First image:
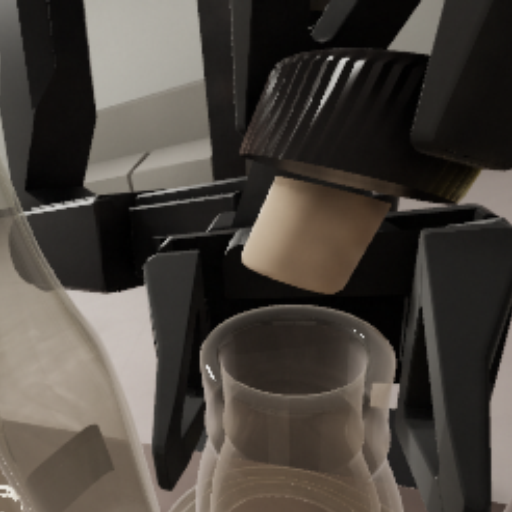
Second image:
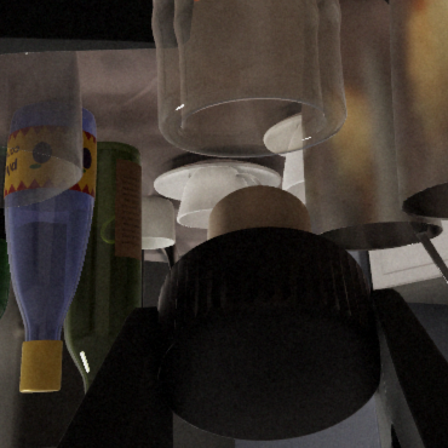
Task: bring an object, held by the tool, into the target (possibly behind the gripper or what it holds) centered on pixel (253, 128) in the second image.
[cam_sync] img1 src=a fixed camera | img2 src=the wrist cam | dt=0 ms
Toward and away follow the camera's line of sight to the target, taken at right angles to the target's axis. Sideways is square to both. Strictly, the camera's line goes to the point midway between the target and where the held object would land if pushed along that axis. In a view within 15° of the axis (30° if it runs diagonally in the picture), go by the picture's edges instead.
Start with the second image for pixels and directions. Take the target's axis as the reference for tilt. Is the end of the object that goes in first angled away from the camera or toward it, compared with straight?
away

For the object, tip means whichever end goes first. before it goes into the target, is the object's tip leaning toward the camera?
no
